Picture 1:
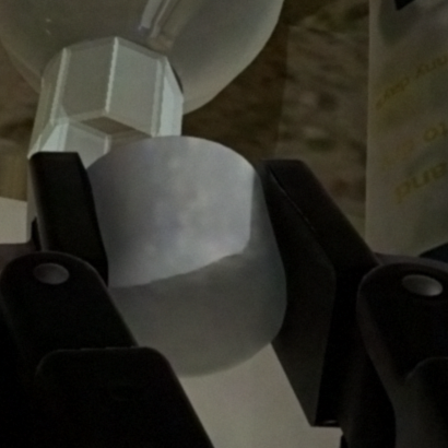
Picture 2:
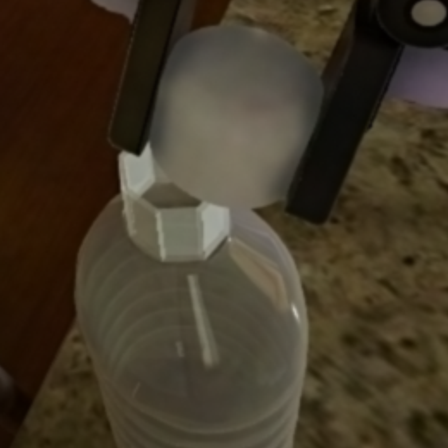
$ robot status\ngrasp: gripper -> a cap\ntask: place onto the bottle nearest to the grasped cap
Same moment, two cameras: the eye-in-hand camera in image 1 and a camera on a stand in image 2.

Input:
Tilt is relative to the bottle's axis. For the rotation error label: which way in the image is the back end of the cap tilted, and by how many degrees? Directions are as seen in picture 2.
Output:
Right, 11°
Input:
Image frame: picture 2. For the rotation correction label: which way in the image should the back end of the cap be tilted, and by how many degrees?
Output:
Left, 11°
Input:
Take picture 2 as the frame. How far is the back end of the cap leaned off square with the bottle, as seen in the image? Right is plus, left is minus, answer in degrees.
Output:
11°
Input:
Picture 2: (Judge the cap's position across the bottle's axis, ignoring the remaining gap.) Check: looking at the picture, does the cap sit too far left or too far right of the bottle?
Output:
Too far right
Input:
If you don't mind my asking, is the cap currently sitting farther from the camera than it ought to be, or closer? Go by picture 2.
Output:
closer
